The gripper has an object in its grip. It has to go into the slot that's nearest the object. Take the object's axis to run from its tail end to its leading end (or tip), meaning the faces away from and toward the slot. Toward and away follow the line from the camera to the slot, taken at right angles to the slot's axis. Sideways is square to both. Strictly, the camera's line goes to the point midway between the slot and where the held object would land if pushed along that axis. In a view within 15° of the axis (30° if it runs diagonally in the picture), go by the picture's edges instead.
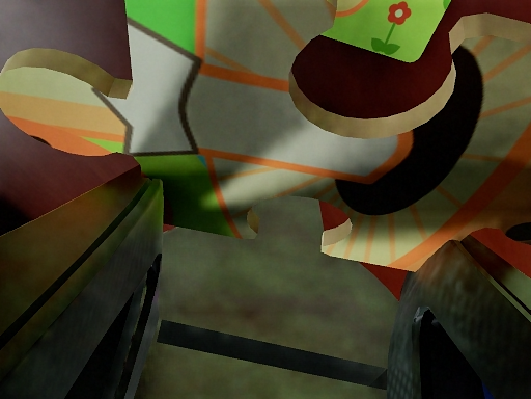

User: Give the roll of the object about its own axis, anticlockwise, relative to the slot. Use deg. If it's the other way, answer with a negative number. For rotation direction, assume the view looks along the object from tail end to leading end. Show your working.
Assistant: Across its leading end, its midline runs from [148, 212] to [420, 265]
Matched to the slot, that would run from [147, 213] to [420, 264]
So it's rolled about 0°
Final answer: 0

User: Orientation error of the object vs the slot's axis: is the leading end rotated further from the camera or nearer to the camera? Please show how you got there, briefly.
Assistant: If it were straight, the object would be seen about 47° from end-on
It's seen about 28° from end-on
Its tail end leans 47 - 28 = 19° nearer to the camera, so its leading end points further from the camera
Final answer: Further
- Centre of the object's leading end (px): [287, 239]
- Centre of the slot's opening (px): [279, 356]
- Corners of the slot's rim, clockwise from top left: [161, 319], [387, 368], [390, 390], [156, 342]
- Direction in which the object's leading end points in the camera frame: [-0.17, 0.49, 0.85]
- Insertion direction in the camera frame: [-0.31, 0.70, 0.64]
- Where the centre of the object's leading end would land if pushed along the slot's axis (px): [240, 327]
